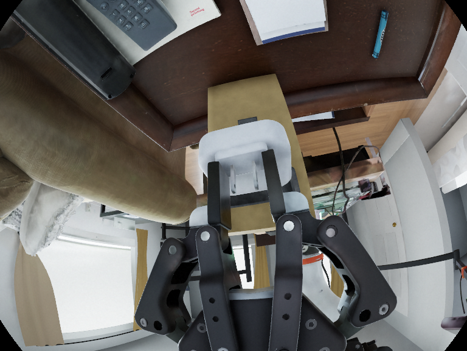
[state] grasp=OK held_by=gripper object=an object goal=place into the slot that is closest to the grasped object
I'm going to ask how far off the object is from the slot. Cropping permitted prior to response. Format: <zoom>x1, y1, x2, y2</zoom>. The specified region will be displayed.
<zoom>170, 110, 330, 270</zoom>
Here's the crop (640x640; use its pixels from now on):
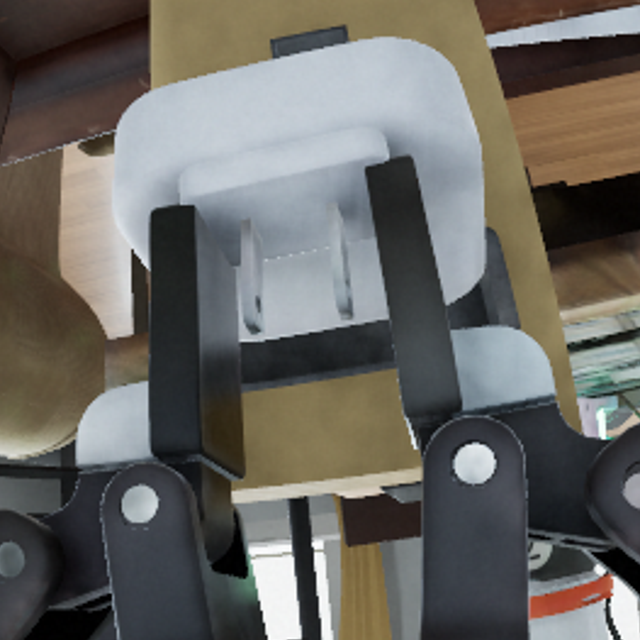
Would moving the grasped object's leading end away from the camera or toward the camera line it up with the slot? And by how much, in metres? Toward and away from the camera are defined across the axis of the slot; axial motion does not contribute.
toward, 0.0026 m
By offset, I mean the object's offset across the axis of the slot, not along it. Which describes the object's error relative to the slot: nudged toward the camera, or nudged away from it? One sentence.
It's nudged away from the camera.
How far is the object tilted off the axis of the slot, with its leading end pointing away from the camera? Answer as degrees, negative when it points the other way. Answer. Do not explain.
-7
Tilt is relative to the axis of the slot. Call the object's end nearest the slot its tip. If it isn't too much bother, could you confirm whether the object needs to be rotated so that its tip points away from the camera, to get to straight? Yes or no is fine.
Yes
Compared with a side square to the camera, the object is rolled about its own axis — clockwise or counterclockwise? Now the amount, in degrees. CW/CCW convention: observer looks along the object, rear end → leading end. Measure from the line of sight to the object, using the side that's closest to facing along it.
clockwise, 13°
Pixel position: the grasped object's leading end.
(337, 285)
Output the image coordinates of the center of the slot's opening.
(348, 311)
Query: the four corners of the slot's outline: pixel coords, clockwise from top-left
(205, 279), (481, 233), (503, 344), (212, 388)
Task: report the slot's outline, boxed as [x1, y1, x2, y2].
[205, 233, 503, 388]
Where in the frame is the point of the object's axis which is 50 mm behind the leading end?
(283, 144)
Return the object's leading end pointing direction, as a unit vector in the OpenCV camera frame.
[0.26, 0.46, 0.85]
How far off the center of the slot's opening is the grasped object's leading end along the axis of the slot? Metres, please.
0.0108 m
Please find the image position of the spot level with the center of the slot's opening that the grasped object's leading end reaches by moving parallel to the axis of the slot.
(343, 301)
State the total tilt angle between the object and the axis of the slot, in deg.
7°
